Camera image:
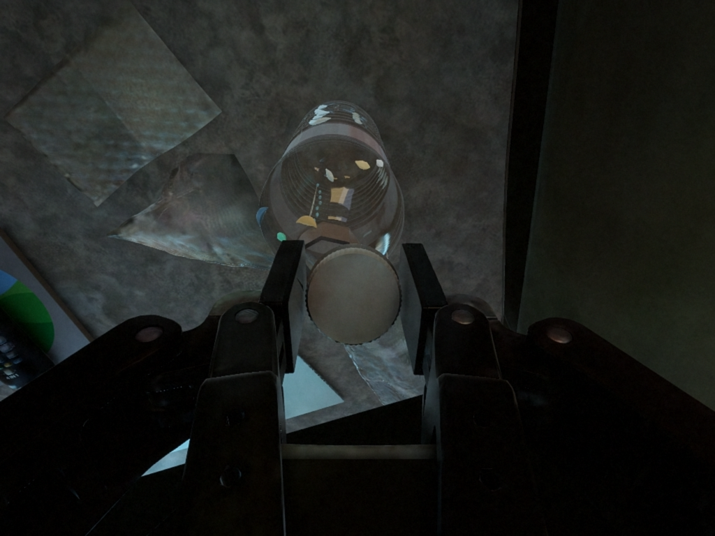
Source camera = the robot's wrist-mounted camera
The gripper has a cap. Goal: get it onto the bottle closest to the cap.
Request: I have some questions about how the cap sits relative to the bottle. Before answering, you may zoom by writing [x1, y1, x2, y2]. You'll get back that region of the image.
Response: [260, 220, 460, 420]
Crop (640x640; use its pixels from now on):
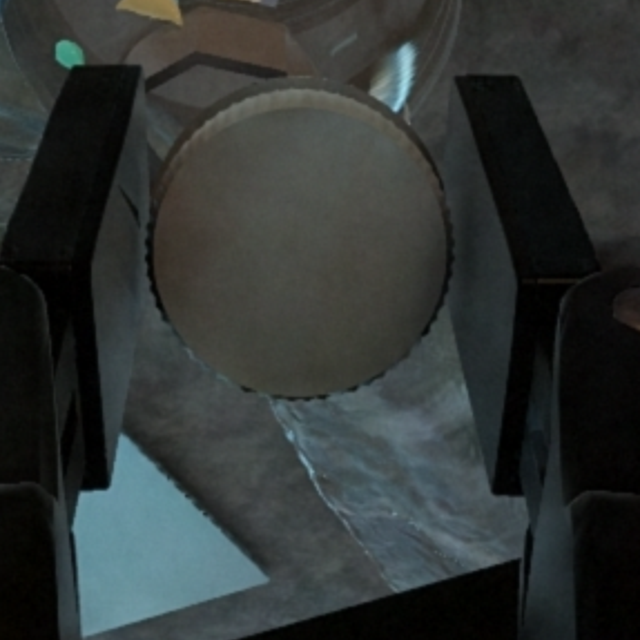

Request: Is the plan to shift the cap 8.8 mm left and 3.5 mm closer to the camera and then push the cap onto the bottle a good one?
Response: No. Tilt the cap's back end 23.2 degrees farther from the camera, pivoting on its leading end. Then make that move, and push it straight on.
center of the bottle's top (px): (216, 154)
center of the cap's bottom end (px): (298, 224)
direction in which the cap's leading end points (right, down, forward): [-0.02, -0.11, 0.99]
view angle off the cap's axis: 9.8 degrees
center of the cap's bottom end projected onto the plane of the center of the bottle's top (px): (297, 185)
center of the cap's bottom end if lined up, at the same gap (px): (213, 193)
